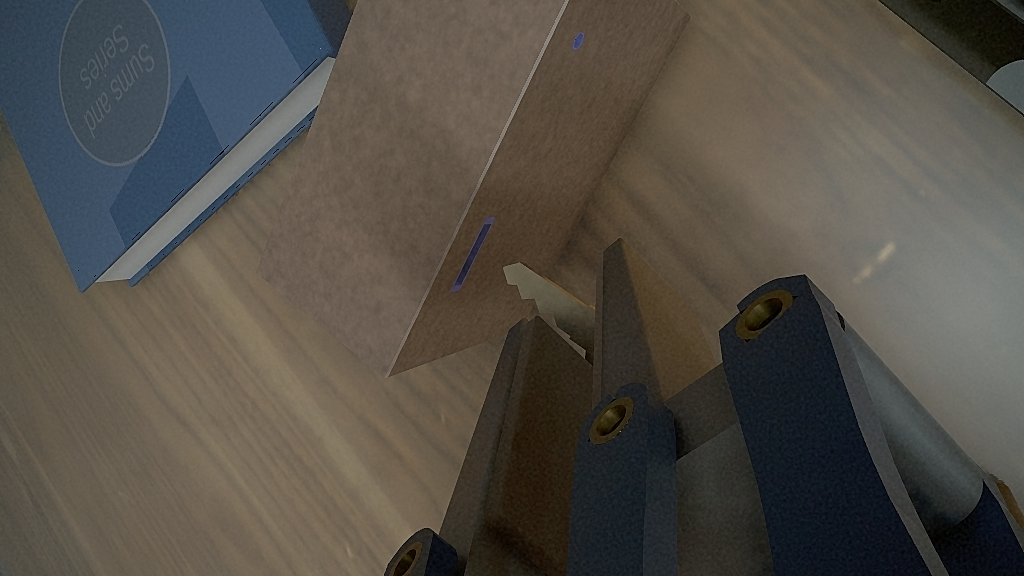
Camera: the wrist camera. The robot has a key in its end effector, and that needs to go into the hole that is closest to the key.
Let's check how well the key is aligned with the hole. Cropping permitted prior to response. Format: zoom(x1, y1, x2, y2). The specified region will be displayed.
zoom(440, 140, 650, 350)
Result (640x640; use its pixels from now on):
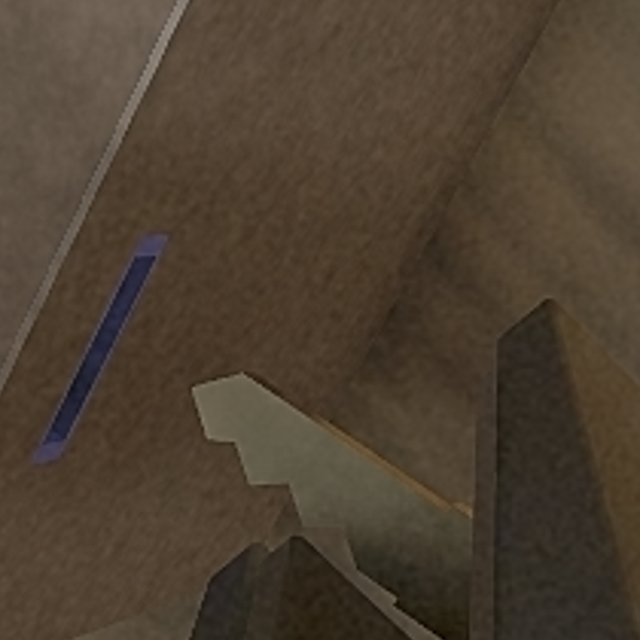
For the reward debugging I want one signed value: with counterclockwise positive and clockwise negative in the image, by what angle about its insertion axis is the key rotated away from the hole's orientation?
-3°
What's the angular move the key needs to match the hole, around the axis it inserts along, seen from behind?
3 degrees counterclockwise
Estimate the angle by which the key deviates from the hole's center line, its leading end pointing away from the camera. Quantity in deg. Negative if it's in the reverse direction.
2
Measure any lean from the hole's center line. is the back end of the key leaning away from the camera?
no
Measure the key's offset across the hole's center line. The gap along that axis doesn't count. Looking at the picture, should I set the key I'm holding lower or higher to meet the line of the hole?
lower
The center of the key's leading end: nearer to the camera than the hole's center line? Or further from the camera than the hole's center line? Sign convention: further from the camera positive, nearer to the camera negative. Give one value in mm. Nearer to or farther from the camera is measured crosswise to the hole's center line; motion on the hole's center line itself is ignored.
-3.7
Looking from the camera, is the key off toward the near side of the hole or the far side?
Near side
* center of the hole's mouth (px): [99, 351]
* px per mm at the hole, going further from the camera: 5.4
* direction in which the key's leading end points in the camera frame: [-0.75, -0.55, 0.37]
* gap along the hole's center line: 9.5 mm
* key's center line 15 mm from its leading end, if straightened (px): [365, 499]
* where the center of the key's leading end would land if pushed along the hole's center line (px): [98, 316]
